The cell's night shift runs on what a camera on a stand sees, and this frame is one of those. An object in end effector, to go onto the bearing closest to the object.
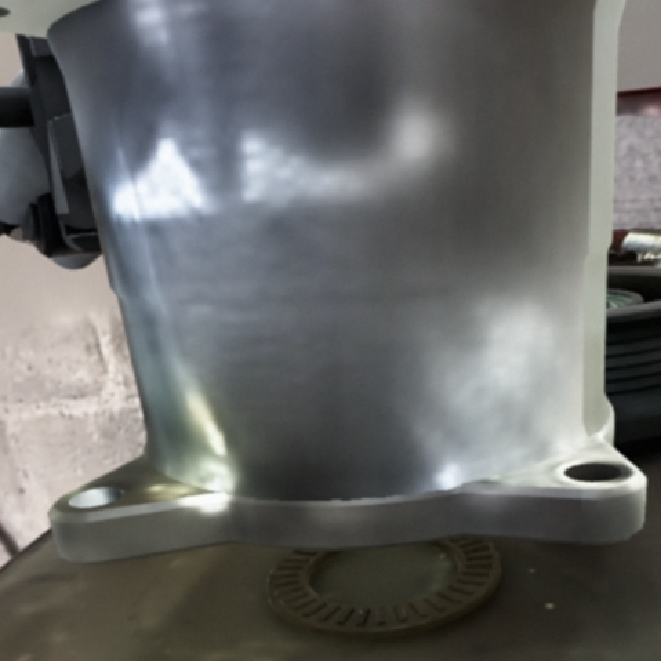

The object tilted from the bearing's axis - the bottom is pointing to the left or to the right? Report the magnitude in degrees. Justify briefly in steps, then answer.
Bottom at (379, 457)
50 mm back along its center line: (360, 259)
If it were straight, that would be at (356, 259)
The difference has a component of 3.7 px to the right
At about 4.2 px/mm, that's 3.7 / 4.2 = 0.9 mm
Its rear end leans asin(0.9 / 50) = 1° that way, so its bottom points to the left
So: 1° left

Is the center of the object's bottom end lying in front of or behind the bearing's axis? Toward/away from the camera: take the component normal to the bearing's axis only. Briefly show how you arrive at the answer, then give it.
Bottom at (379, 457), bearing at (382, 564)
Gap along the axis ≈ 32.2 mm
Pushed straight on, it lands at (391, 565)
Its miss has a component of 2.6 px toward the viewer
Scale that way ≈ 1.62 px/mm
Offset = 2.6 / 1.62 = 1.6 mm
So: in front

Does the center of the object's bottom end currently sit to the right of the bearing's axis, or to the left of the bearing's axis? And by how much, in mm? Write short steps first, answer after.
Bottom at (379, 457), bearing at (382, 564)
Gap along the axis ≈ 32.2 mm
Pushed straight on, it lands at (391, 565)
Its miss has a component of 9.0 px to the right
Scale that way ≈ 3.55 px/mm
Offset = 9.0 / 3.55 = 2.5 mm
So: 2.5 mm right

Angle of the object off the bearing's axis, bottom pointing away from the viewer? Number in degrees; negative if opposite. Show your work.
If it were straight, the object would be seen about 71° from end-on
It's seen about 71° from end-on
Its rear end leans 71 - 71 = 0°
So: 0

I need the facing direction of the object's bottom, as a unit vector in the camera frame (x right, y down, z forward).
[0.08, 0.91, 0.40]

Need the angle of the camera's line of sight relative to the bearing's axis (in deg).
63
